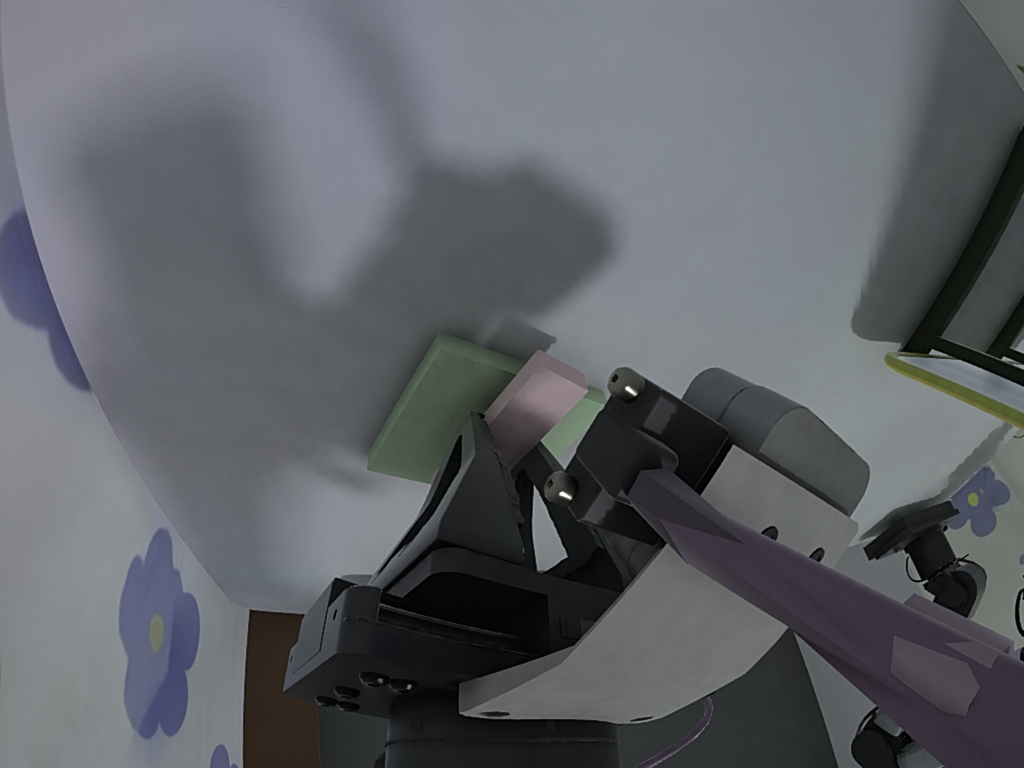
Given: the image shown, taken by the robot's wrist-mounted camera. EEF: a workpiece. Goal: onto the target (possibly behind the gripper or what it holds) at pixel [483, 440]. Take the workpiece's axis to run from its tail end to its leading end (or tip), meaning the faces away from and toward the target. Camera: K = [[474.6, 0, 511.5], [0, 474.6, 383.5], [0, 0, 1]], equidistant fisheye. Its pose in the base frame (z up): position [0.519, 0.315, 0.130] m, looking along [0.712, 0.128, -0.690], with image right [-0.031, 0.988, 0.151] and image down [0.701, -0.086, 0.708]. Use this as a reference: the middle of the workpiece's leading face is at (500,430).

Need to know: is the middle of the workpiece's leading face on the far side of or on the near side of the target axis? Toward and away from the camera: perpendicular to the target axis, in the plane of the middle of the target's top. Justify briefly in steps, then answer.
Leading end at (500,430), target at (483,440)
Gap along the axis ≈ 9.5 mm
Pushed straight on, it lands at (497,411)
Its miss has a component of 26.6 px to the near side
Scale that way ≈ 1.57 px/mm
Offset = 26.6 / 1.57 = 16.9 mm
=> Near side

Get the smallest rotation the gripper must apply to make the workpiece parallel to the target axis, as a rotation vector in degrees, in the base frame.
[-7, 6, 0]

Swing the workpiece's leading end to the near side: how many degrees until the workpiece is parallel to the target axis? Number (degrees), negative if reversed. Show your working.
Leading end at (500,430)
10 mm back along its center line: (501,450)
If it were straight, that would be at (504,451)
The difference has a component of 1.9 px to the near side
At about 1.62 px/mm, that's 1.9 / 1.62 = 1.2 mm
Its tail end leans asin(1.2 / 10) = 7° that way, so its leading end points to the far side
=> 7

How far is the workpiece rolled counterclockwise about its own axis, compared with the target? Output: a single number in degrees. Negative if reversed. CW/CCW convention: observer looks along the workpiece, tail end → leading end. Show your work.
Across its leading end, its midline runs from (478,420) to (522,440)
Matched to the target, that would run from (477,421) to (522,439)
So it's rolled about 2° clockwise
=> -2

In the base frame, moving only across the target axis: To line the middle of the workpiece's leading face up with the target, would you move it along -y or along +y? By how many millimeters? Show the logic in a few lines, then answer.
Move right ≈ -7.2 mm, along [-0.10, 1.00, 0.00]
Move to the far side ≈ 16.9 mm, along [1.00, 0.10, 0.00]
y: -7.2 × 1.0 + 16.9 × 0.1 = -5.5 mm
=> -y, 5.5 mm

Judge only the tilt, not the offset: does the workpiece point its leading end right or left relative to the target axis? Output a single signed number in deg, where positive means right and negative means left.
7

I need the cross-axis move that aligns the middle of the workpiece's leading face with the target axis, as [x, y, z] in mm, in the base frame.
[17.5, -5.5, 0.0]

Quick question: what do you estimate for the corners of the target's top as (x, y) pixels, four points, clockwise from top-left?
(440,347), (610,406), (513,501), (365,470)

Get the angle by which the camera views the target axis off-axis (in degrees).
53°

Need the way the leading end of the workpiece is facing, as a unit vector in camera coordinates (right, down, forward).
[-0.03, -0.64, 0.77]

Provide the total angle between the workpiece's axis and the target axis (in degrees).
9°
